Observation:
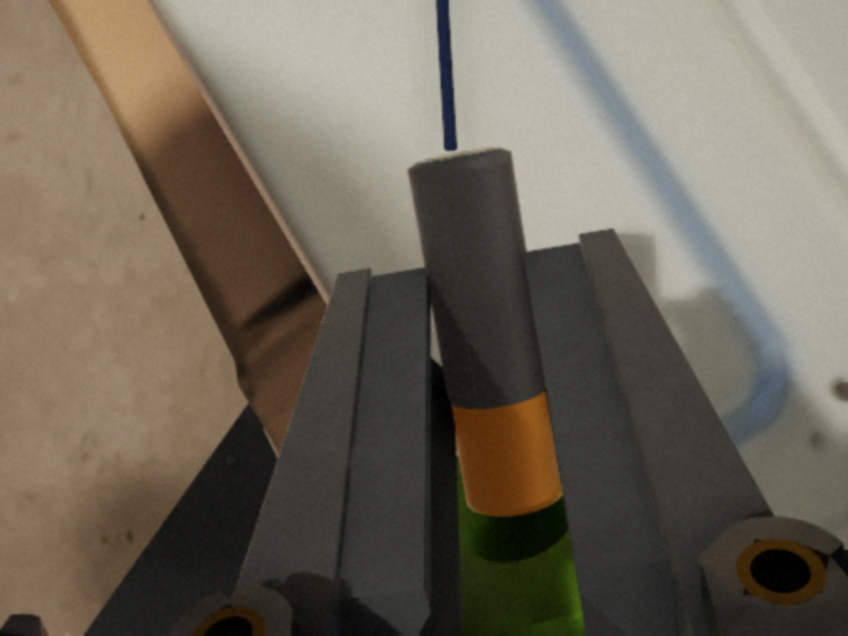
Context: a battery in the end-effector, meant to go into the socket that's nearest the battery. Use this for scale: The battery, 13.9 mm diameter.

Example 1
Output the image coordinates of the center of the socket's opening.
(520, 519)

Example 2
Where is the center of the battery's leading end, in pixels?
(517, 506)

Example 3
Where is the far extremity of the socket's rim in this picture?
(506, 486)

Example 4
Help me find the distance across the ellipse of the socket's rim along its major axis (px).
117 px

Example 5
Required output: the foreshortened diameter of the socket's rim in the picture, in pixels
75 px

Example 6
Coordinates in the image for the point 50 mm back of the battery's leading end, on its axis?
(458, 157)

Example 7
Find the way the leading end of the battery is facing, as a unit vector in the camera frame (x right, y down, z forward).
[0.18, 0.96, 0.21]

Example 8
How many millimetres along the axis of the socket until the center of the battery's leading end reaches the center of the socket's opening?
3 mm

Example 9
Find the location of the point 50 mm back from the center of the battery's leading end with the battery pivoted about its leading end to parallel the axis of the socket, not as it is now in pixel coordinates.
(376, 200)

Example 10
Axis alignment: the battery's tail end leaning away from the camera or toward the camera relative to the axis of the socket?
Away

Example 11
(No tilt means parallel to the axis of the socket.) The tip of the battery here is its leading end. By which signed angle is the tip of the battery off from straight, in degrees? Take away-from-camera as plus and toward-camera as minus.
-13°

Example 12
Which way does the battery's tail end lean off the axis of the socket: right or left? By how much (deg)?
Right, 14°
